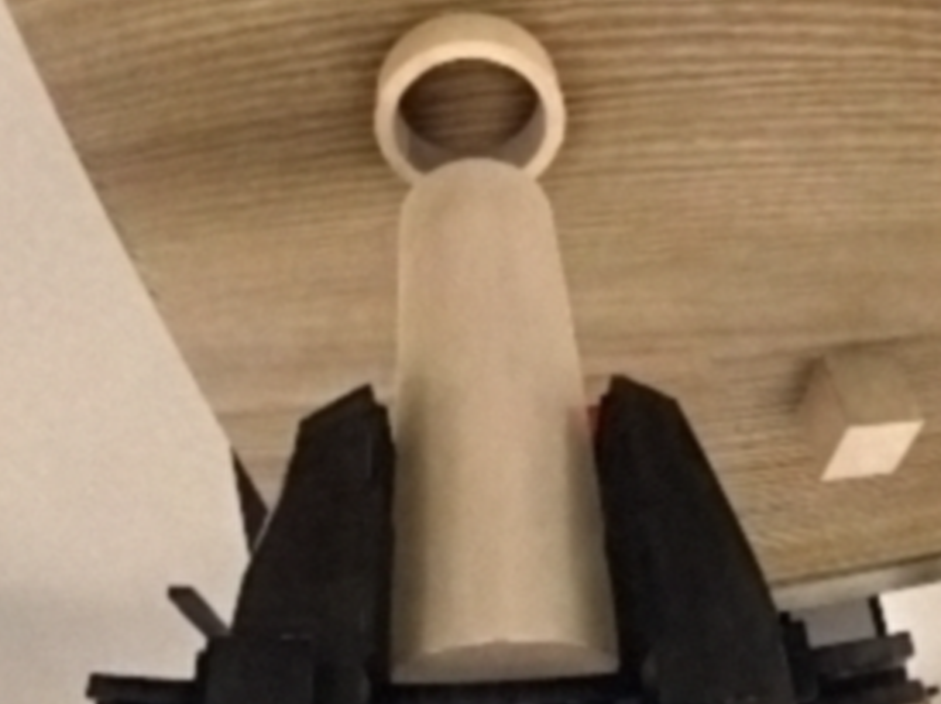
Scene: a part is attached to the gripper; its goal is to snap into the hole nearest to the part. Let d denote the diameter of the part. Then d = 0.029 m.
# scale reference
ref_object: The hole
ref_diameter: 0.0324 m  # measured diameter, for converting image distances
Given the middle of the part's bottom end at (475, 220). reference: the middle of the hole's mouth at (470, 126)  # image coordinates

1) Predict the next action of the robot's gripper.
Move the part 5.4 mm toward the viewer. Then guide it straight in.
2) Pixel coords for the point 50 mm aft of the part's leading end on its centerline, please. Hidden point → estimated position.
(491, 427)
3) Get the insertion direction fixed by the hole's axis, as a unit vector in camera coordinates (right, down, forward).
[0.04, -0.74, 0.67]
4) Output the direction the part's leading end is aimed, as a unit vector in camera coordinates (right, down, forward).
[0.03, -0.73, 0.68]
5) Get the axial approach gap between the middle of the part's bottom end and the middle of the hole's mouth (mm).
25.5 mm
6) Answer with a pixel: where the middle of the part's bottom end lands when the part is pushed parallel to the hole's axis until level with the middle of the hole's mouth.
(470, 147)
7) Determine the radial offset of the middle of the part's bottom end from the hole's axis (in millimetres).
5.4 mm
